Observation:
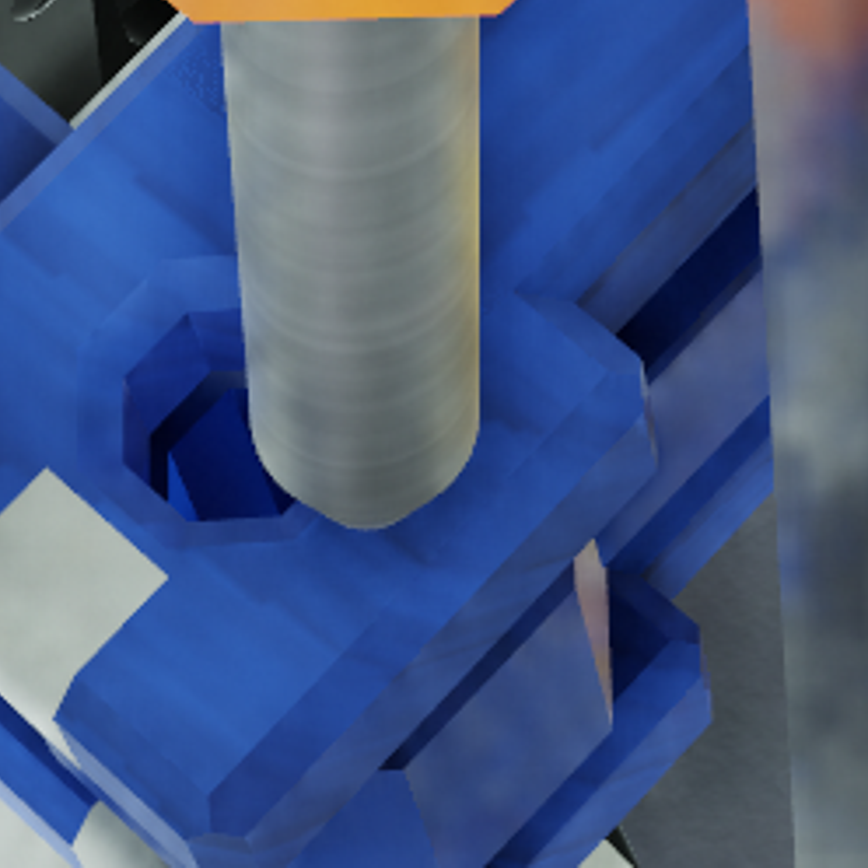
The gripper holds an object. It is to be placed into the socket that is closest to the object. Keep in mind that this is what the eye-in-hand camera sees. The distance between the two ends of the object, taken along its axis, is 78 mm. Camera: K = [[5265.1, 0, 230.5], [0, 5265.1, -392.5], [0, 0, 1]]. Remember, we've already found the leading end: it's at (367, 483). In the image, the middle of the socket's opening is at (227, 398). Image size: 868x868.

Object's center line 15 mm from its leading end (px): (357, 208)
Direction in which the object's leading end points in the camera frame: [0.04, 0.58, 0.81]
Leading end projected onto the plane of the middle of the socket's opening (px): (402, 588)
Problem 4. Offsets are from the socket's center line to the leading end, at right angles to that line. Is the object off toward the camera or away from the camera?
toward the camera
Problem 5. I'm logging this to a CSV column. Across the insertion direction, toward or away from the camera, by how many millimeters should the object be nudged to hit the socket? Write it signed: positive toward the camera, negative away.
-7
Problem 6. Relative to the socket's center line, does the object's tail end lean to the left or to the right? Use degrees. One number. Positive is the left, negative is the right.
-7
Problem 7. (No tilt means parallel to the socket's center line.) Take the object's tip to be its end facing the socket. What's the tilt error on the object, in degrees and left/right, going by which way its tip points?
7° left
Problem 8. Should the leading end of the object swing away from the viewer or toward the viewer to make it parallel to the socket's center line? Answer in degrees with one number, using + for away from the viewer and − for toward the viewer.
3
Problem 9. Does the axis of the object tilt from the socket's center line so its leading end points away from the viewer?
No
